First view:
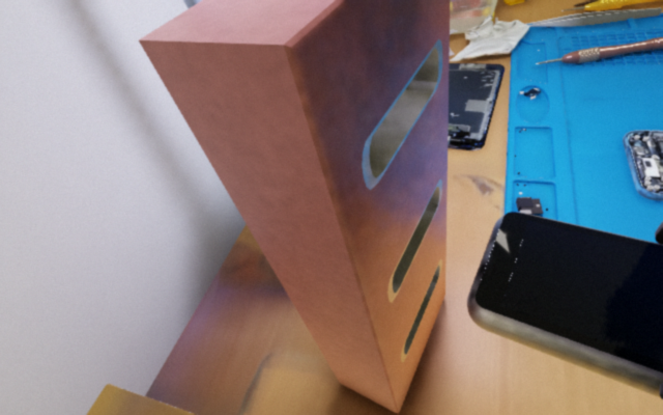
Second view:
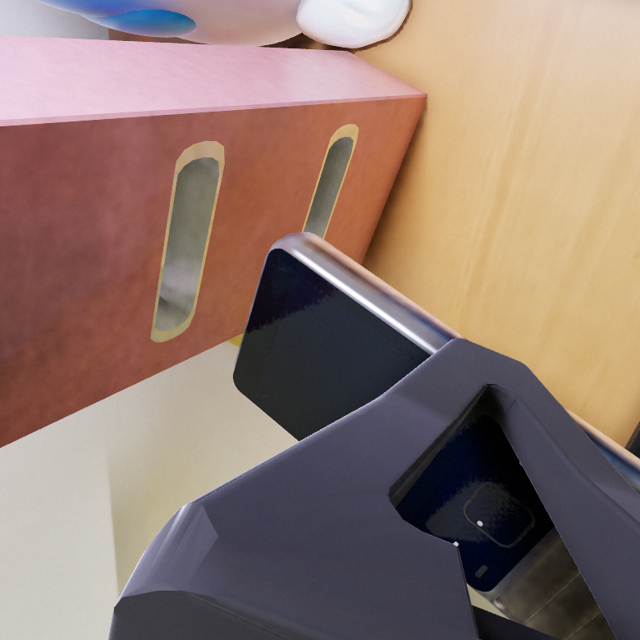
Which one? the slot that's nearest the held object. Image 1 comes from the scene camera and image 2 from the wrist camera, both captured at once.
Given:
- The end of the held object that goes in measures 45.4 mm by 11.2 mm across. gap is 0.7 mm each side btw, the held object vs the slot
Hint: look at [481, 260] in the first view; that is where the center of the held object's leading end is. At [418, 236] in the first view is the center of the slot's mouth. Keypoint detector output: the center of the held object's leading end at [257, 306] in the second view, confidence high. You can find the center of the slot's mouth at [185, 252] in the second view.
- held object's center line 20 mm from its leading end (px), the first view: [548, 280]
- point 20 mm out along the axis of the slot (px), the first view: [474, 252]
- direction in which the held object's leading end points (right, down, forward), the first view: [-0.84, -0.24, 0.49]
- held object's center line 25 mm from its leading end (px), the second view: [340, 369]
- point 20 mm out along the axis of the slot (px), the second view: [246, 297]
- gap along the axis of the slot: 22.6 mm
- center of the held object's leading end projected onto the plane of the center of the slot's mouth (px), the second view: [189, 255]
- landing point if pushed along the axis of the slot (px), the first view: [417, 241]
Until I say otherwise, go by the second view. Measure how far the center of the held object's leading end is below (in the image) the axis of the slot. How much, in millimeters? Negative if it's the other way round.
0.2
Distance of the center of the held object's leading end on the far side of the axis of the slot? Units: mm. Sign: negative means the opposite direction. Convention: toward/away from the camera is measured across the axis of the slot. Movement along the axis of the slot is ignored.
1.9
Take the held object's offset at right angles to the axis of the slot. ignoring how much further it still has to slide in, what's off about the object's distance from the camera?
it's too far
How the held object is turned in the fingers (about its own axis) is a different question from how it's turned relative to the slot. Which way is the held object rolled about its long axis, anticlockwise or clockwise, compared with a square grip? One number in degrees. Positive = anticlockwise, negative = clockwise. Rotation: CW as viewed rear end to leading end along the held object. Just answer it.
0
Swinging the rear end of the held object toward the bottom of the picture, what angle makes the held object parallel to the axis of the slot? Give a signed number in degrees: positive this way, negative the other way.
-1
